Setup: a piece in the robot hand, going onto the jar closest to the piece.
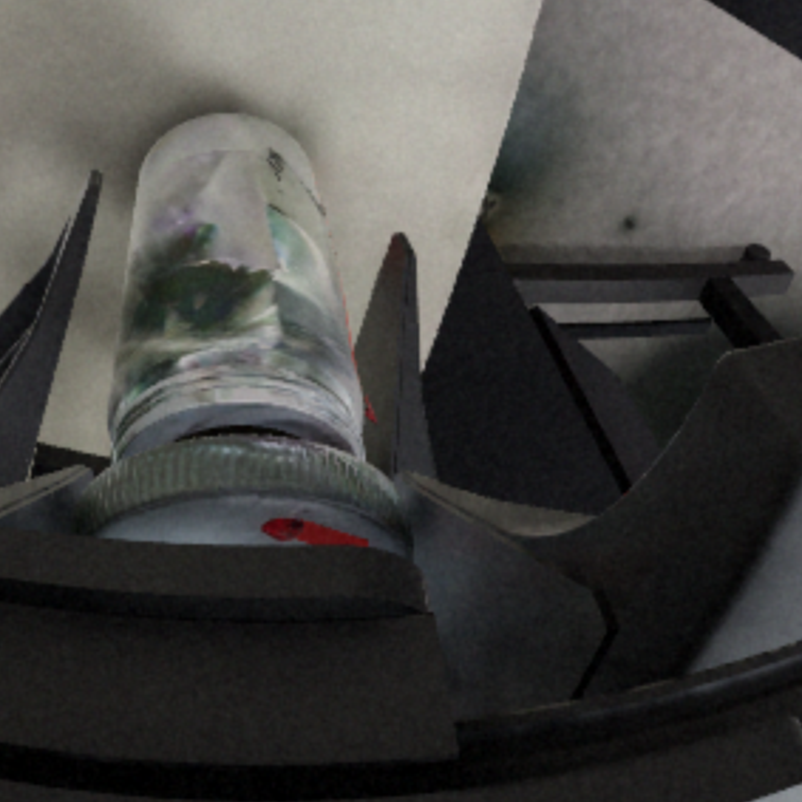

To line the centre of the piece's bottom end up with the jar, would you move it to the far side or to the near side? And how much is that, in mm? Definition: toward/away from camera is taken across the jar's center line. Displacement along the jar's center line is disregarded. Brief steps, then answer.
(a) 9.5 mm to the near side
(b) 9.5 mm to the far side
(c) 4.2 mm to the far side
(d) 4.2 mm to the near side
Leading end at [239, 532], jar at [238, 483]
Gap along the axis ≈ 19.2 mm
Pushed straight on, it lands at [235, 451]
Its miss has a component of 32.9 px to the near side
Scale that way ≈ 3.45 px/mm
Offset = 32.9 / 3.45 = 9.5 mm
Answer: b

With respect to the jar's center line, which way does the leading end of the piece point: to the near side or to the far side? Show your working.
Leading end at [239, 532]
10 mm back along its center line: [241, 581]
If it were straight, that would be at [241, 580]
The difference has a component of 1.1 px to the far side
At about 3.34 px/mm, that's 1.1 / 3.34 = 0.3 mm
Its rear end leans asin(0.3 / 10) = 2° that way, so its leading end points to the near side
Answer: Near side

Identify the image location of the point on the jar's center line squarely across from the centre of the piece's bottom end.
[242, 564]

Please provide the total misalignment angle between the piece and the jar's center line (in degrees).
2°
